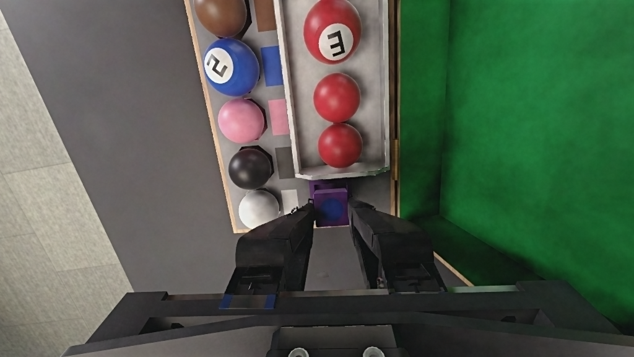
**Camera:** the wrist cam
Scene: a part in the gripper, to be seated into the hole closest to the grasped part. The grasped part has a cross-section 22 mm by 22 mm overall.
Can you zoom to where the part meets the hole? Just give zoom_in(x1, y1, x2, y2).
zoom_in(280, 150, 380, 250)
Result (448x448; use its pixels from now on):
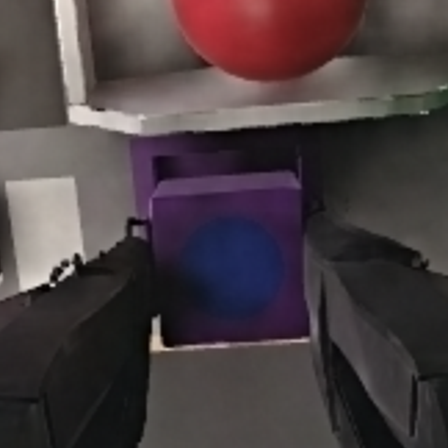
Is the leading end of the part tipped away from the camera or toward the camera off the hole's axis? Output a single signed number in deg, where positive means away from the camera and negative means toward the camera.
13.0
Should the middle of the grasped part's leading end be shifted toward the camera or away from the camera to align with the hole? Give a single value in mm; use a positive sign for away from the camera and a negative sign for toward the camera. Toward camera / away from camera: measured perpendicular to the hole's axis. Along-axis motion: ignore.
0.2
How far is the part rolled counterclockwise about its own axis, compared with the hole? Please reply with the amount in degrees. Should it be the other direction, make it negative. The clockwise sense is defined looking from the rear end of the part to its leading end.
0.8
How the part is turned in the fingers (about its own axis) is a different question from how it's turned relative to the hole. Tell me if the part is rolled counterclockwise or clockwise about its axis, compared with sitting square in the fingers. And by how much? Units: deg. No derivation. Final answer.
1.2° counterclockwise
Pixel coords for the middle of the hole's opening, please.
x=230, y=220
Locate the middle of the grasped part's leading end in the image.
x=231, y=242
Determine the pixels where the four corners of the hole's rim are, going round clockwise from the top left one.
x=150, y=155, x=301, y=147, x=307, y=283, x=162, y=291
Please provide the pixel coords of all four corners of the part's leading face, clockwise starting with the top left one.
x=158, y=179, x=293, y=169, x=303, y=304, x=169, y=313
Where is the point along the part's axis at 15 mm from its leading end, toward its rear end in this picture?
x=231, y=259
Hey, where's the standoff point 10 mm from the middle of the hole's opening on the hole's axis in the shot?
x=230, y=243
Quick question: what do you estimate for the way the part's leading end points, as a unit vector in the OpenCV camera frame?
[0.06, -0.07, 1.00]
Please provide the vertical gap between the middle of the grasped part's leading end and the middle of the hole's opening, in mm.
9.9
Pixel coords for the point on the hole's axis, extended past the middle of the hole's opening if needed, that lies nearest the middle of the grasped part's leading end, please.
x=230, y=243
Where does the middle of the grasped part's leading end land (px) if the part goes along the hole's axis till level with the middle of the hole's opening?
x=230, y=219
